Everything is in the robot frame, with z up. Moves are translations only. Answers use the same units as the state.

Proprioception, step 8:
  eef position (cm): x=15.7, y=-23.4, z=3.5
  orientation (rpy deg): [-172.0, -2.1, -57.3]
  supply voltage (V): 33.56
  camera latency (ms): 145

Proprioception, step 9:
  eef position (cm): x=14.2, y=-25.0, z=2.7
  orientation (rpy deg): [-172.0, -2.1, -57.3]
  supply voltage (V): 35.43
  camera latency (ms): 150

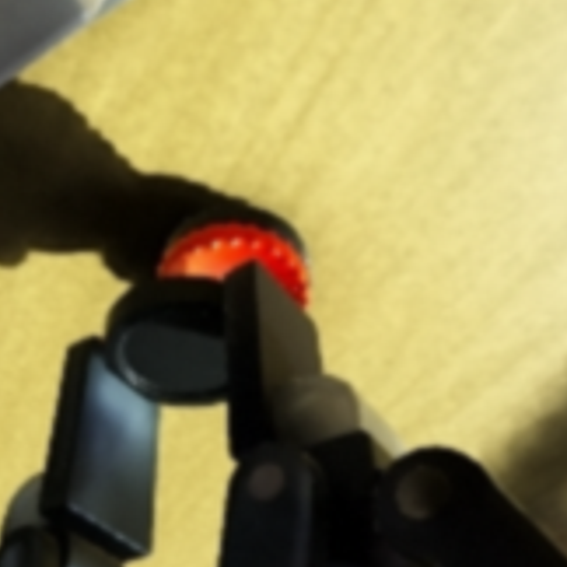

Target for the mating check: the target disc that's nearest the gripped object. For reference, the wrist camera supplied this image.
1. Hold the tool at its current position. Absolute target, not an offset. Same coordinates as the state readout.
x=14.2, y=-25.0, z=2.7
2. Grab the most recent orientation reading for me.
[-172.0, -2.1, -57.3]
